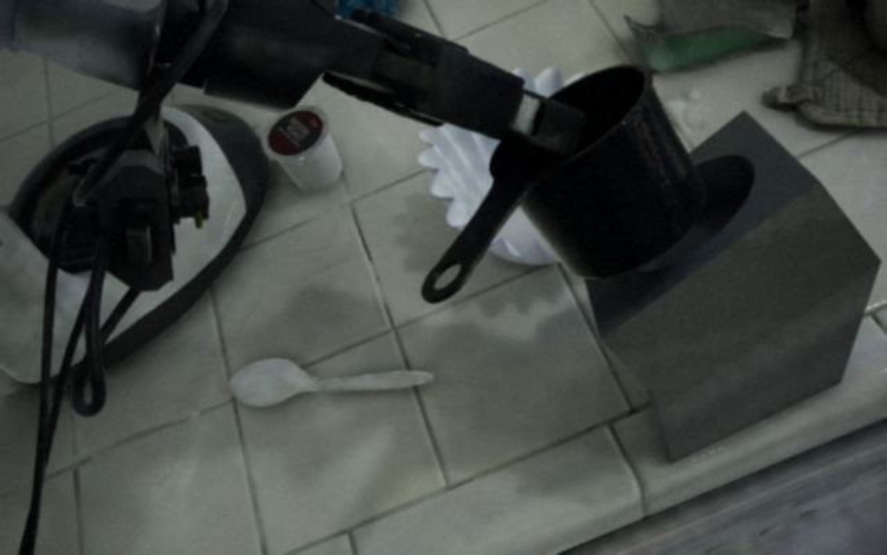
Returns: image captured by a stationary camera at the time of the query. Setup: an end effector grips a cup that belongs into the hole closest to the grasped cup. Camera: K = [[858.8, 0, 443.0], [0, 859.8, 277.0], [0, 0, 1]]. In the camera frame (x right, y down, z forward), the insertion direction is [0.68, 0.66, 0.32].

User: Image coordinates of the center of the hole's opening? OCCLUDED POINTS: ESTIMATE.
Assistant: [683, 212]
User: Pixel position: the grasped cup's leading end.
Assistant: [634, 227]
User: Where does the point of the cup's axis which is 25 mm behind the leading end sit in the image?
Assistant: [607, 185]
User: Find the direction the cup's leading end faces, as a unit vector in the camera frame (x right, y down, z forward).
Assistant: [0.56, 0.72, 0.42]
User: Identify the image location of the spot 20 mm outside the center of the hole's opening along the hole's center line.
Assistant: [657, 182]
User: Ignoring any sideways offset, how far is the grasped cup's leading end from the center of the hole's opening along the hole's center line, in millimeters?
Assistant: 17 mm
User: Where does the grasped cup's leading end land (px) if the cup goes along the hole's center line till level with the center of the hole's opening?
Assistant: [657, 253]
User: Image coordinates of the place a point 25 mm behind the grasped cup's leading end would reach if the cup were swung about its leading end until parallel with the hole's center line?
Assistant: [599, 189]
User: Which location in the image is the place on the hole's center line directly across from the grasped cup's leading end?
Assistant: [661, 186]
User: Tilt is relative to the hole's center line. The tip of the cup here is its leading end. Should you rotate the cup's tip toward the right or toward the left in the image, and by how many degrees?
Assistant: Toward the right, 8.3°
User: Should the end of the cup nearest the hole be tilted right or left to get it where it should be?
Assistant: right
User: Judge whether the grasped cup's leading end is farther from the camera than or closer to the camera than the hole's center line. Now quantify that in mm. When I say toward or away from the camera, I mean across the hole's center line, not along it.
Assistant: 16 mm closer
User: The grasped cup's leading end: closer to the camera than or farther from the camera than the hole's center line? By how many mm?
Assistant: 16 mm closer
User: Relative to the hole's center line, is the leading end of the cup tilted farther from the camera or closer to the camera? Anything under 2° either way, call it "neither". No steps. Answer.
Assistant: Farther
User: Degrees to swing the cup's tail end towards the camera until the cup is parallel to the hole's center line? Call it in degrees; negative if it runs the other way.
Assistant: -4.7
